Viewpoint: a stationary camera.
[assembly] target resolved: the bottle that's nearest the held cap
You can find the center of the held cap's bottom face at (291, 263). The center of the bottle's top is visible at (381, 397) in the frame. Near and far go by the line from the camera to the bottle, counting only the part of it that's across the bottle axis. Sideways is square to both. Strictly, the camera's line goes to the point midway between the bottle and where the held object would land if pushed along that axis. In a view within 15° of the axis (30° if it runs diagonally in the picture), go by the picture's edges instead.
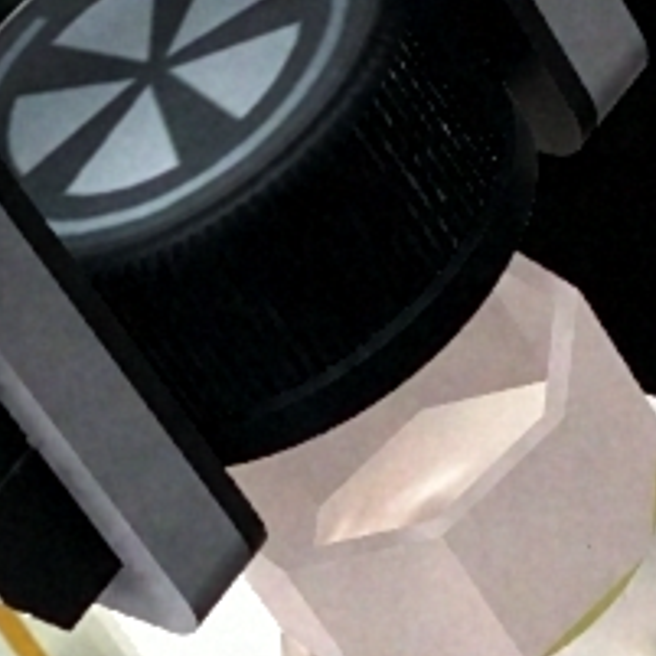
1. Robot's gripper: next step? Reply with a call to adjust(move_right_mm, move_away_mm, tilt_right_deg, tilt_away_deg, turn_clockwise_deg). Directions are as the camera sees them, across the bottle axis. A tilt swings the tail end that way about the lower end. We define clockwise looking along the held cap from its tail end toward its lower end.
adjust(0.1, 0.0, 2, -4, 0)
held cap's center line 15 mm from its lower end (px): (164, 84)
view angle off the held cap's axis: 55°
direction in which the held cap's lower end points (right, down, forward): [0.49, 0.66, 0.56]
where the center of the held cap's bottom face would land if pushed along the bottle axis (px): (380, 398)
